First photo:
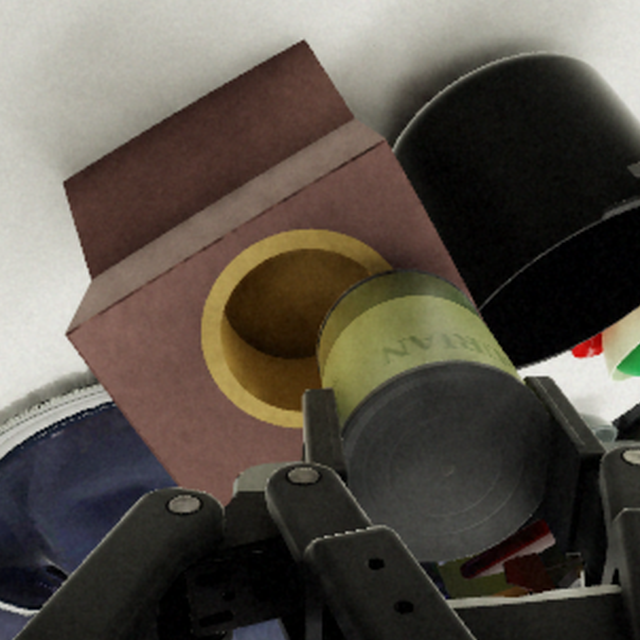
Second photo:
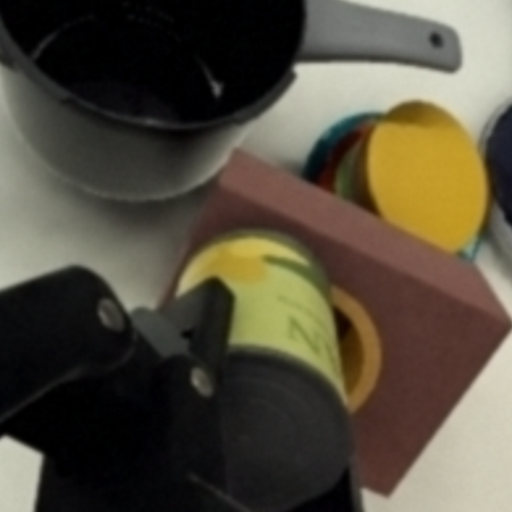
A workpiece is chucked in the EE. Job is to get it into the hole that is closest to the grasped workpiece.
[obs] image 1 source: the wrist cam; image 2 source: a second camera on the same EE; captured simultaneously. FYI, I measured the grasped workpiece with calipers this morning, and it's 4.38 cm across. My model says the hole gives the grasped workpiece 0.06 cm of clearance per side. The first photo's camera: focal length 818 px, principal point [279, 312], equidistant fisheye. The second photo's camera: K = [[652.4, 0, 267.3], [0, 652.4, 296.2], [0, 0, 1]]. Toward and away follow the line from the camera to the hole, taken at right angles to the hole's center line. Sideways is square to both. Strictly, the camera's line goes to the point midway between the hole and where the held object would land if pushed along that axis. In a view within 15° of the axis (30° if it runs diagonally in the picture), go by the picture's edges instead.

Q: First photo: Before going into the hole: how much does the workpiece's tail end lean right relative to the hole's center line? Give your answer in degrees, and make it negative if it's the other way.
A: -3
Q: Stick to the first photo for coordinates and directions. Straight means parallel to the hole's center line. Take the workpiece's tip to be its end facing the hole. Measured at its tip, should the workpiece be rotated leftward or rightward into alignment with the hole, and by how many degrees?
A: Leftward, 3°
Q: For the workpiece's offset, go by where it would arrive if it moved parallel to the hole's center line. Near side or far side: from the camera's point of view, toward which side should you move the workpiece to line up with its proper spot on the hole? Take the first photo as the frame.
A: Near side
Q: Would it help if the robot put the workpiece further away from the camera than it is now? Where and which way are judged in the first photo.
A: No
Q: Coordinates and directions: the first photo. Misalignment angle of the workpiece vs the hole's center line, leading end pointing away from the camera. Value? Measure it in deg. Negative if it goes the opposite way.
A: 1
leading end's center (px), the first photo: [401, 349]
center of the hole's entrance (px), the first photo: [307, 333]
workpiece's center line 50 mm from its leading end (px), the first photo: [436, 443]
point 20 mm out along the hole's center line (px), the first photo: [316, 363]
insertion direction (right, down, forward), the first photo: [-0.07, -0.33, 0.94]
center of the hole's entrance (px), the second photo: [289, 359]
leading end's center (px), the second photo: [253, 300]
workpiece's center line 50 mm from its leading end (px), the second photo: [246, 409]
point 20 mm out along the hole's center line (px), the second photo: [288, 395]
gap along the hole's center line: 4.9 mm
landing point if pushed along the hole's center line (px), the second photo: [255, 293]
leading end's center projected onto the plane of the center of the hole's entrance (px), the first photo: [397, 342]
